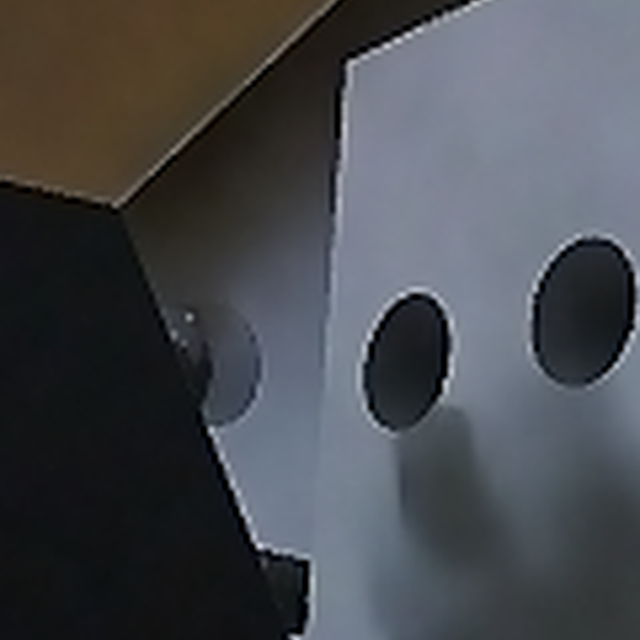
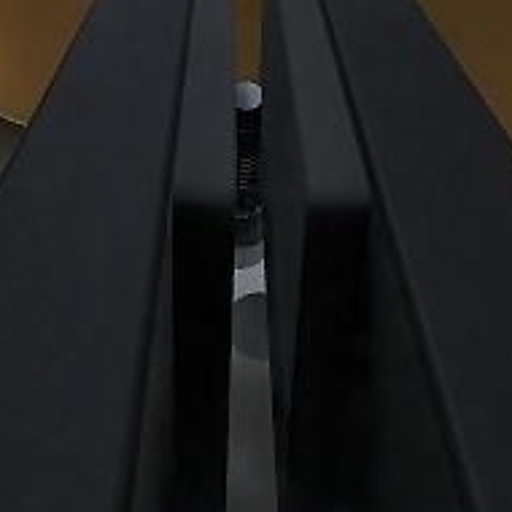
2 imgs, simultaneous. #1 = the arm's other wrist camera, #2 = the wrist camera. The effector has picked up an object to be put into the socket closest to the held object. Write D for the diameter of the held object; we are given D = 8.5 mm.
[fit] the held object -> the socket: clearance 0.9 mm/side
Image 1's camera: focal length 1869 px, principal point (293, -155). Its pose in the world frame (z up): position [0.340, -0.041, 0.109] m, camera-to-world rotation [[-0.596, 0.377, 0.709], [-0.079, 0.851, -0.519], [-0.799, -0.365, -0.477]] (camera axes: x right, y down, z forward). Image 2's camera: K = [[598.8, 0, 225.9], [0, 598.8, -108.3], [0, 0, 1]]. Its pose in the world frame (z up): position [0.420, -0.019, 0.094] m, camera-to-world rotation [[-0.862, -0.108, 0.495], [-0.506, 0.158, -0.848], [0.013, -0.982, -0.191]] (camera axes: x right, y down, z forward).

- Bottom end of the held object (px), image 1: (220, 364)
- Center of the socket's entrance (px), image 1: (406, 361)
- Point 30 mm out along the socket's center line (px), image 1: (64, 257)
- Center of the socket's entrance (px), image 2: (262, 324)
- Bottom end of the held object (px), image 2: (238, 236)
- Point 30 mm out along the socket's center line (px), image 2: (268, 122)
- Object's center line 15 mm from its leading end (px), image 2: (242, 161)
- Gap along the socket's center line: 15 mm
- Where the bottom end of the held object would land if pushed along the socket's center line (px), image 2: (236, 337)
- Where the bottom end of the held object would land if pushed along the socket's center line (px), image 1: (386, 411)
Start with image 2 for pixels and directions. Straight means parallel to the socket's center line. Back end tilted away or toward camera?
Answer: toward
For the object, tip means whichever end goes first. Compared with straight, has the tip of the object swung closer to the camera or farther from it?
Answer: farther
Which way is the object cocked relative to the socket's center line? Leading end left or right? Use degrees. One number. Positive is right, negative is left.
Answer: -1
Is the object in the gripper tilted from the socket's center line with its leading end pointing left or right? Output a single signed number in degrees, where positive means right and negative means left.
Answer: -1
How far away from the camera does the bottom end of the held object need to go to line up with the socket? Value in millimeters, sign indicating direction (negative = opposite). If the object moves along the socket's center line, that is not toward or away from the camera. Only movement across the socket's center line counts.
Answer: 2
